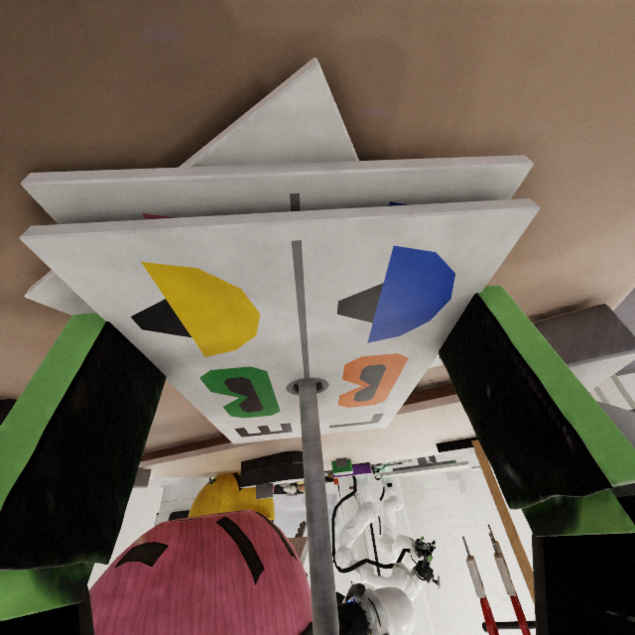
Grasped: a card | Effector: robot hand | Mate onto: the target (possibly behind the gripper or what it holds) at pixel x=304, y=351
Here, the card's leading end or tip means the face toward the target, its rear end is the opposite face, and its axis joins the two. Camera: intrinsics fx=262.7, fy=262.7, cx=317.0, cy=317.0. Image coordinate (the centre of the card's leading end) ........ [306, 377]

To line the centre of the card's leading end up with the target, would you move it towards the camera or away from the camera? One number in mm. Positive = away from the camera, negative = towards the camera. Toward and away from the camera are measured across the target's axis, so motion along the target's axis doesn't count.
-4

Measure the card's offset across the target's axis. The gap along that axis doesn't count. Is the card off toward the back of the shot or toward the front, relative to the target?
Toward the back
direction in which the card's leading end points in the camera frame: [-0.10, -0.78, 0.62]
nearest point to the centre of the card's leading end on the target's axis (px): [306, 373]
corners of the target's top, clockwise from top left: [11, 180], [540, 160], [380, 396], [231, 410]
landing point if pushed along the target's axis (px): [305, 356]

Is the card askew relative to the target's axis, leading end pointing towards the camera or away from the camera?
away
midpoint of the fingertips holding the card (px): [301, 304]
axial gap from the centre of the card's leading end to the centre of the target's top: 7 mm
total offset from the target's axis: 4 mm
